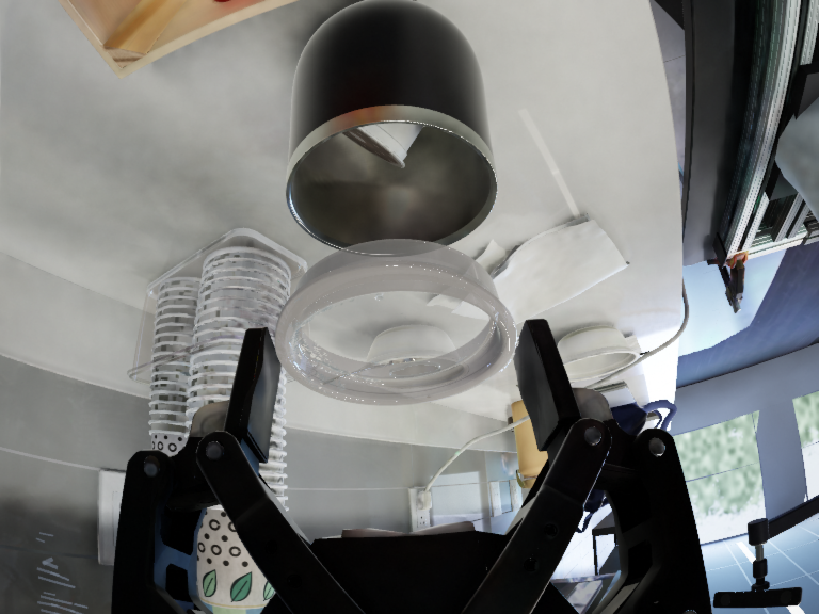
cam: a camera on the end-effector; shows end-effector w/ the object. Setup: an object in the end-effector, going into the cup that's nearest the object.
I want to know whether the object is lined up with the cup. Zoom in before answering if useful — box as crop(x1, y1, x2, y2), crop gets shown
crop(230, 40, 620, 430)
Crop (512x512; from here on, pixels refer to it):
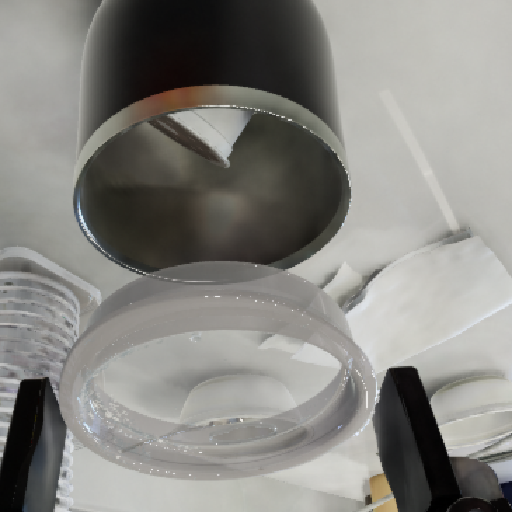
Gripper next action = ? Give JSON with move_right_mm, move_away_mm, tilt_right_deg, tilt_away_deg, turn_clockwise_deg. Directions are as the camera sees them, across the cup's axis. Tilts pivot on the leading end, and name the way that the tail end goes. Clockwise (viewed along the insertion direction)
{"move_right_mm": 0.2, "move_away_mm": -11.8, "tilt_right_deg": 0, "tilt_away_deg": 12, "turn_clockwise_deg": 0}
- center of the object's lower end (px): (218, 359)
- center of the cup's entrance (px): (212, 211)
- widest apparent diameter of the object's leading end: 270 px
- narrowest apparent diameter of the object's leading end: 165 px
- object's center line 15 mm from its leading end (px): (220, 408)
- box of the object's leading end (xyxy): [81, 260, 351, 426]
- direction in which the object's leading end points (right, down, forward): [-0.06, -0.79, 0.61]
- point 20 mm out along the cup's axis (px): (215, 271)
